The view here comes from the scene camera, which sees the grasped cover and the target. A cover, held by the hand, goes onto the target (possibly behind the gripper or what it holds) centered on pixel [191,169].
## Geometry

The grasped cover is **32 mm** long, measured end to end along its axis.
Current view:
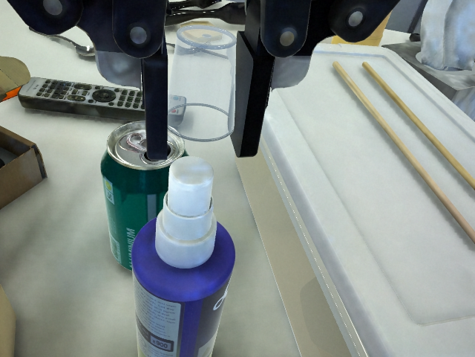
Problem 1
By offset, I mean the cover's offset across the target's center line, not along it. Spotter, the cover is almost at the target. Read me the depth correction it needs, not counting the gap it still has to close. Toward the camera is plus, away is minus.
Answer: +3.3 mm
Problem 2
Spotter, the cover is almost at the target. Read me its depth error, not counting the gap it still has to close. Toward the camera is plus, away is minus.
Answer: -3.3 mm
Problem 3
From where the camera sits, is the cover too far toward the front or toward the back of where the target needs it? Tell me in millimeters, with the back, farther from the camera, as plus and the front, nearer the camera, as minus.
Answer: +3.3 mm
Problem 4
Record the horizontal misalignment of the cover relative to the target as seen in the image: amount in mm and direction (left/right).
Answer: 1.2 mm right
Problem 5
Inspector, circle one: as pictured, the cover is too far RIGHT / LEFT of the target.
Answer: Right
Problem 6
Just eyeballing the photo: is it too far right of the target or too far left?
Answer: It's too far right.
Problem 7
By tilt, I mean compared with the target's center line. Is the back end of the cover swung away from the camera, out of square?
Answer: Yes
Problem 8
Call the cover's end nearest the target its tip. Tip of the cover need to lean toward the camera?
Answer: No
